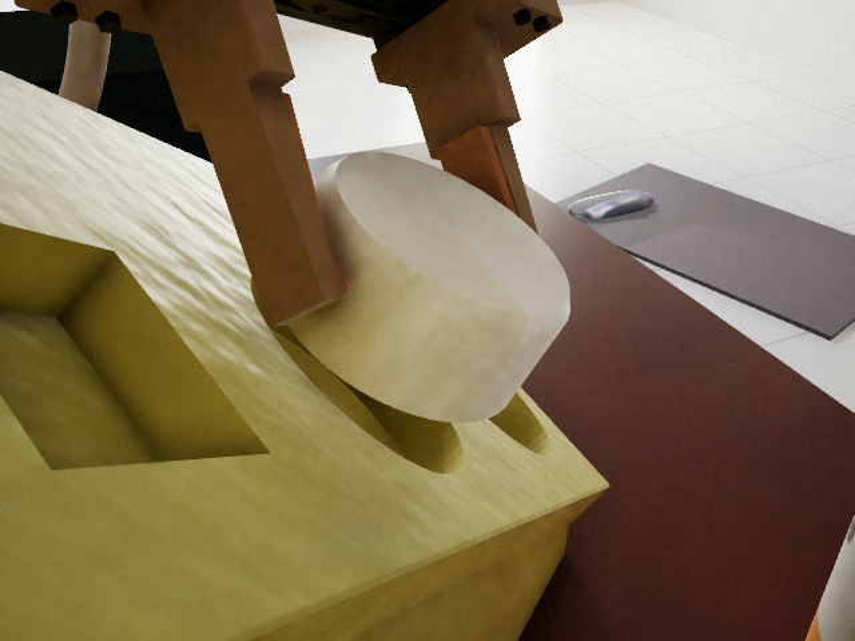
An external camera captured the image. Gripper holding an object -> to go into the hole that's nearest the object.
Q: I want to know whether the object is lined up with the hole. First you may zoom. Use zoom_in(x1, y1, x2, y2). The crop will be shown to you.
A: zoom_in(70, 160, 550, 640)
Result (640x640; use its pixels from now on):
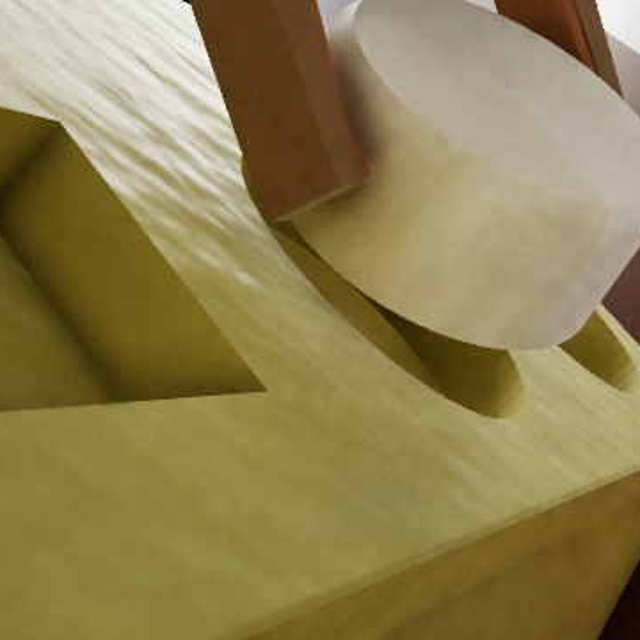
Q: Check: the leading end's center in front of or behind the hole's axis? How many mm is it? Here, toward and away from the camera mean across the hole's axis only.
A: In front, 5.1 mm
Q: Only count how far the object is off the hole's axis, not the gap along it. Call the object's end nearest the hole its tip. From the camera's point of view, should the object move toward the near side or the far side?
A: Toward the far side.
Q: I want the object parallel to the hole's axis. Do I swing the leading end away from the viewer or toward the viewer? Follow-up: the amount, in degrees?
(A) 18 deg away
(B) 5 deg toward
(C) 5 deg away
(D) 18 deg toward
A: D
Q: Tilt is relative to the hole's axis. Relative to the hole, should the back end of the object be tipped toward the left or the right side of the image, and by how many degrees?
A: Toward the right side, 11 degrees
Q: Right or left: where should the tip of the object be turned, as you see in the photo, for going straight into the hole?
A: left
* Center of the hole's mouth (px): (388, 275)
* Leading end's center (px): (436, 220)
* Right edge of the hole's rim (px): (524, 406)
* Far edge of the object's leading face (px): (484, 156)
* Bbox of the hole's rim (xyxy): [241, 143, 524, 418]
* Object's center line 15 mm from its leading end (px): (485, 138)
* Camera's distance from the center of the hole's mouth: 18.3 cm
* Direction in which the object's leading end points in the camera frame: [-0.46, 0.75, 0.48]
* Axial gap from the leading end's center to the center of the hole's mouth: 12.3 mm
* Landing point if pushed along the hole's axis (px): (379, 279)
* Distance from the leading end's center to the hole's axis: 5.2 mm
